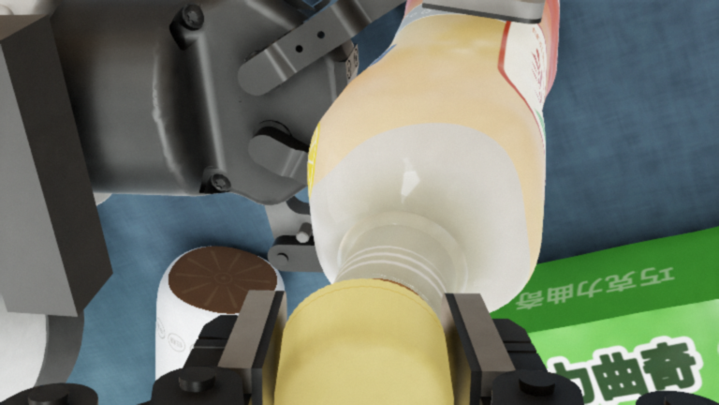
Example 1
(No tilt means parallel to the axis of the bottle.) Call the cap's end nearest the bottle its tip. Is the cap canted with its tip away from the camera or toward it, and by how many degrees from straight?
Tip away from the camera, 8°
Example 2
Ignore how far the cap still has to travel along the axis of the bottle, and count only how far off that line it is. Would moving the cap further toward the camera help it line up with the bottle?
No
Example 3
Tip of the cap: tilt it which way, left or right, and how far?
11° to the right
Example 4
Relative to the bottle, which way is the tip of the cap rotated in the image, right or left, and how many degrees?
Left, 11 degrees
